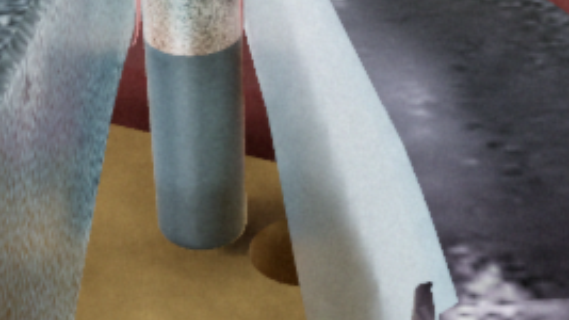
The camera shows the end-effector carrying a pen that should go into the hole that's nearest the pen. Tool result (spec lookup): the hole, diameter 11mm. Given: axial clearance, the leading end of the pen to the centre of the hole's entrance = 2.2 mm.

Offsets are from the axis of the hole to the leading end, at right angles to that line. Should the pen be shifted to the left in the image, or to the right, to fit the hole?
It should be shifted to the right.
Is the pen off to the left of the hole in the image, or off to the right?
It's off to the left.
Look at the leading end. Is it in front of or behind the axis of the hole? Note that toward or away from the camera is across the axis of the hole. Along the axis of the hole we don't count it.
behind
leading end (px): (202, 227)
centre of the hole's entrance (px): (306, 250)
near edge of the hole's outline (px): (309, 286)
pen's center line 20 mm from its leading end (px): (193, 52)
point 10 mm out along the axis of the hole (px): (302, 165)
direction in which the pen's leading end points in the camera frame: [0.09, 0.88, 0.47]
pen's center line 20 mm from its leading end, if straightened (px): (188, 51)
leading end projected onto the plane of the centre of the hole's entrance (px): (203, 245)
